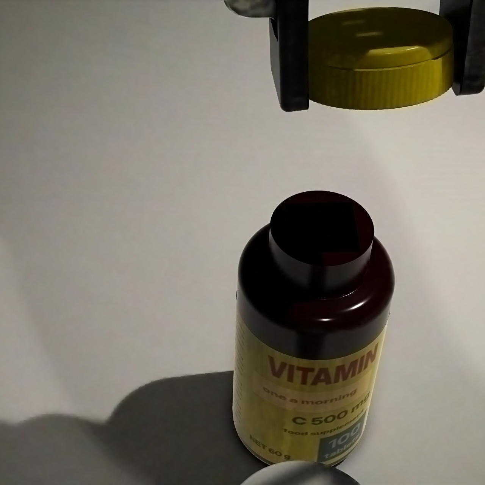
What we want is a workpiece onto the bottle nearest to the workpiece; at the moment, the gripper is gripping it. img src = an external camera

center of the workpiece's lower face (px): (374, 82)
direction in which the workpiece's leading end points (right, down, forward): [0.08, 0.88, 0.48]
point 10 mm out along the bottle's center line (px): (324, 204)
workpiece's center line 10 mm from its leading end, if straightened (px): (379, 50)
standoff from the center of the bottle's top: 61 mm
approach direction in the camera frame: [-0.03, 0.68, 0.74]
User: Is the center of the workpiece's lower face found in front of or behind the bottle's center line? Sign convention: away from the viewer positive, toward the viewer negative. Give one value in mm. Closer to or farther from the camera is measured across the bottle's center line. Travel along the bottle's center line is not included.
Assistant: -4
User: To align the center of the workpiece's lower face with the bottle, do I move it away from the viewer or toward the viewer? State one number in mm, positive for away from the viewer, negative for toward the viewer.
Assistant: 4
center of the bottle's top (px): (322, 227)
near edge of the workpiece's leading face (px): (367, 110)
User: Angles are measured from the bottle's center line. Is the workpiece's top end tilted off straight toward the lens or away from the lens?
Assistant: Away from the lens, 17.9 degrees.
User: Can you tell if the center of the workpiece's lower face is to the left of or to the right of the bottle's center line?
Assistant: right
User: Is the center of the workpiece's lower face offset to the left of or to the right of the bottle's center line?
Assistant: right
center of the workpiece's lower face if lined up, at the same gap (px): (341, 67)
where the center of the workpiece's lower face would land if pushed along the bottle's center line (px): (349, 241)
